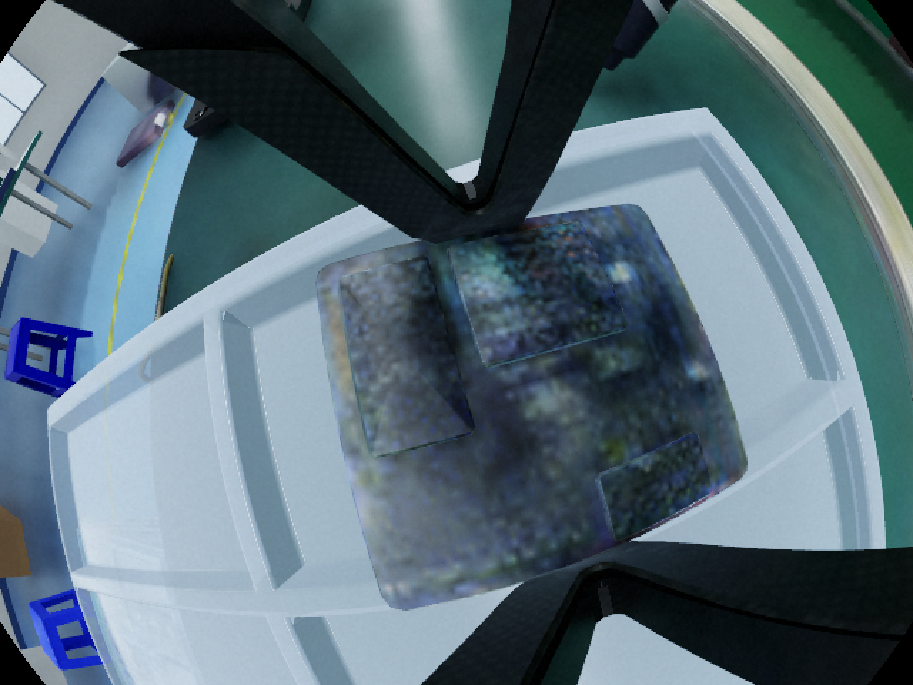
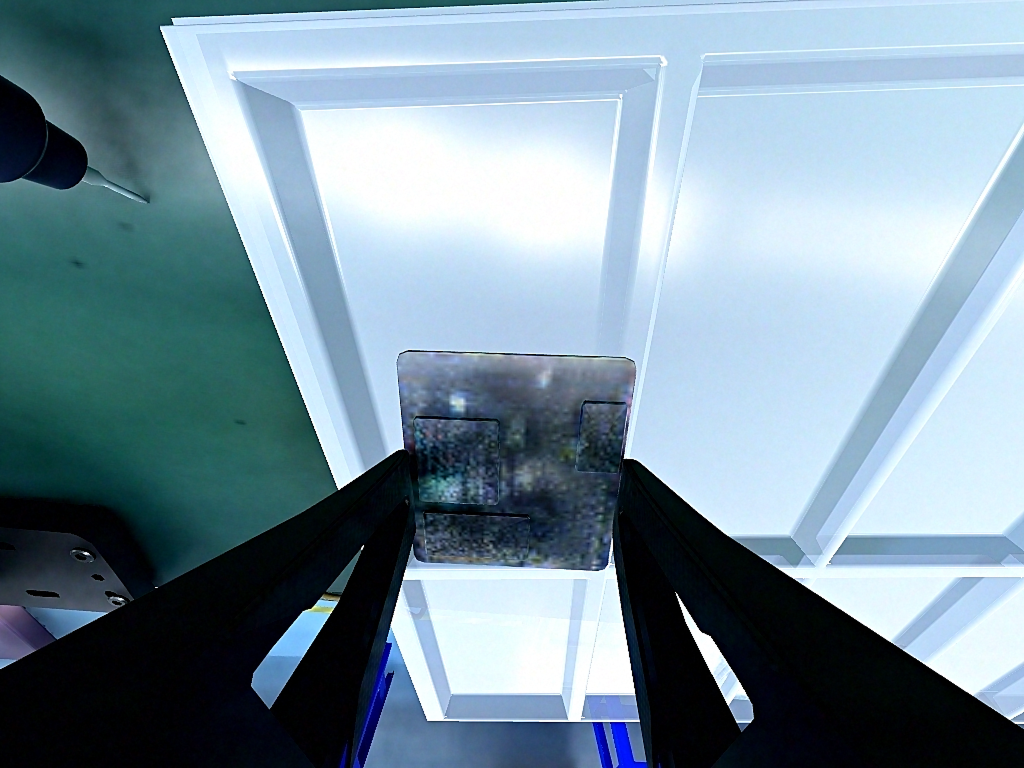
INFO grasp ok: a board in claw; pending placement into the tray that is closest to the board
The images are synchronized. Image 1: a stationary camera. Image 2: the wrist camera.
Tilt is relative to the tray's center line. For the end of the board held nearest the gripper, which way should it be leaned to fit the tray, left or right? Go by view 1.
left
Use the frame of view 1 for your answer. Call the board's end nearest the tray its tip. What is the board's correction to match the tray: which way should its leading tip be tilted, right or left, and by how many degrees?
Right, 10 degrees
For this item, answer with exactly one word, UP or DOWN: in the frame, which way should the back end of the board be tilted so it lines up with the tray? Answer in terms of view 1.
DOWN
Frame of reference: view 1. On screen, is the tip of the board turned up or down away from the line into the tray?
down
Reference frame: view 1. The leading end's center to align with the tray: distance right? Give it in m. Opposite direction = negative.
-0.0017
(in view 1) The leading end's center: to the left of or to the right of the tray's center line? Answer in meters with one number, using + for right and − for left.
0.0017
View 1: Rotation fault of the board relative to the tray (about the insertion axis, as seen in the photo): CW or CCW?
CW
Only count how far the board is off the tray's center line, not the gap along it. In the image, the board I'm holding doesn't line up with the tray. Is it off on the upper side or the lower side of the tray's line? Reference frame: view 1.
lower
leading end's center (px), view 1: x=547, y=378
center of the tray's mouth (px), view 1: x=530, y=342
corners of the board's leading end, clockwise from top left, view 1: x=315, y=270, x=638, y=204, x=747, y=472, x=388, y=611
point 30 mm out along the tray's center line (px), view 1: x=533, y=294
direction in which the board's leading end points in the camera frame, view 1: [0.00, 0.32, 0.95]
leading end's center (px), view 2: x=512, y=470
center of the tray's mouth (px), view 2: x=477, y=413
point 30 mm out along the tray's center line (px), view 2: x=466, y=482
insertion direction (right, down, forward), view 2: [0.01, -0.52, 0.85]
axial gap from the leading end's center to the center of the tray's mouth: 0.0240 m
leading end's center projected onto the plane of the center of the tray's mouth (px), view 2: x=513, y=417
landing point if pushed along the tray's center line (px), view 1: x=540, y=393
